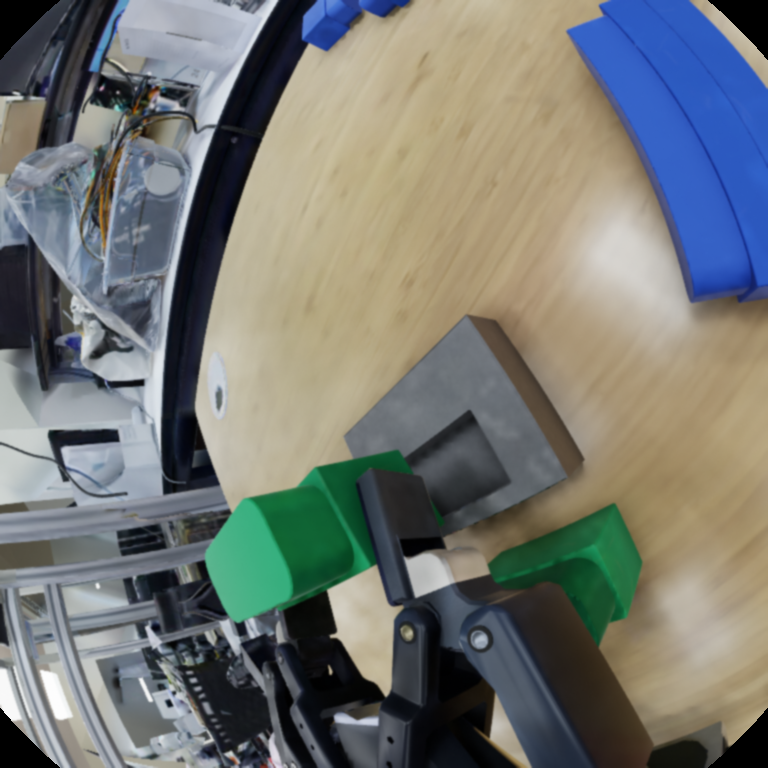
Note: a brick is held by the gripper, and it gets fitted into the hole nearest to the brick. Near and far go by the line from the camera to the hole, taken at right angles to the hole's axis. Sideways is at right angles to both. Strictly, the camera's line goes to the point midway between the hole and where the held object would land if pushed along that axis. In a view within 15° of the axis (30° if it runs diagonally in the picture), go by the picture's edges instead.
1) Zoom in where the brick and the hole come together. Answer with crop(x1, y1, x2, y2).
crop(120, 240, 590, 710)
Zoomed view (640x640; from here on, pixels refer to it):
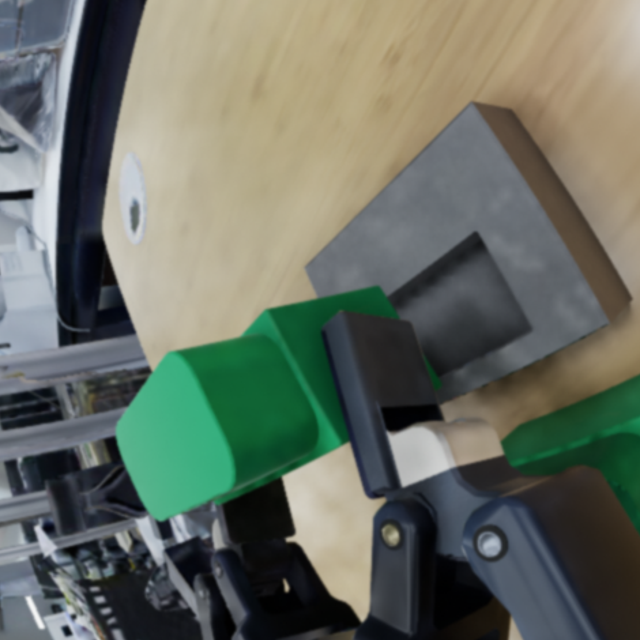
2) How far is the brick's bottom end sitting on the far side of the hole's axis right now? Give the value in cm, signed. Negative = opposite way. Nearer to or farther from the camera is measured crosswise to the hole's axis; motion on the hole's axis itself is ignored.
+1.32
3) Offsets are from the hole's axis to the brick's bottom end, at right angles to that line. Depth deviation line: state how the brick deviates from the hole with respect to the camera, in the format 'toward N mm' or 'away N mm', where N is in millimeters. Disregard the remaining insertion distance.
away 13.2 mm
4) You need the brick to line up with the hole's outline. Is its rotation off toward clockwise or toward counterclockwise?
It's off toward counterclockwise.
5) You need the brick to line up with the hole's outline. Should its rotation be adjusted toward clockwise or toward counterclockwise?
It should be adjusted toward clockwise.
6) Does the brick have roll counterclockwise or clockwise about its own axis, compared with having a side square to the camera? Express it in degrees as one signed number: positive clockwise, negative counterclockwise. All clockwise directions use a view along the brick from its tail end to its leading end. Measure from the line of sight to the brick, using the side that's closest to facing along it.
-8.6
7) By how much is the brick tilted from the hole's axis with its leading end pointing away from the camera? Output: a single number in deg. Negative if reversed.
+7.8
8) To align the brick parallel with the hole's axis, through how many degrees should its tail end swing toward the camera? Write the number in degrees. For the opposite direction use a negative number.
-7.8
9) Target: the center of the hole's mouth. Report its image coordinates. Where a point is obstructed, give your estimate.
(430, 326)
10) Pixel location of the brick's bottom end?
(339, 386)
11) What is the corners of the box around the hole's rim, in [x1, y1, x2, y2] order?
[353, 229, 534, 400]
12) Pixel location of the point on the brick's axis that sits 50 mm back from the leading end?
(191, 441)
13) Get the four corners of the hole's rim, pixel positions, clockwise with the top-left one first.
(353, 320), (476, 229), (534, 331), (392, 400)
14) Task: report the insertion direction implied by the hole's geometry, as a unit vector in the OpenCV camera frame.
[0.72, -0.06, 0.69]
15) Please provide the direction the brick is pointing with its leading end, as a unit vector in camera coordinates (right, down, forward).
[0.63, 0.01, 0.78]
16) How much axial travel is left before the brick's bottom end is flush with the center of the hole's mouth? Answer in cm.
3.21 cm
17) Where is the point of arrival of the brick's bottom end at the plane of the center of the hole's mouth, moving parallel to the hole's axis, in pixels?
(410, 354)
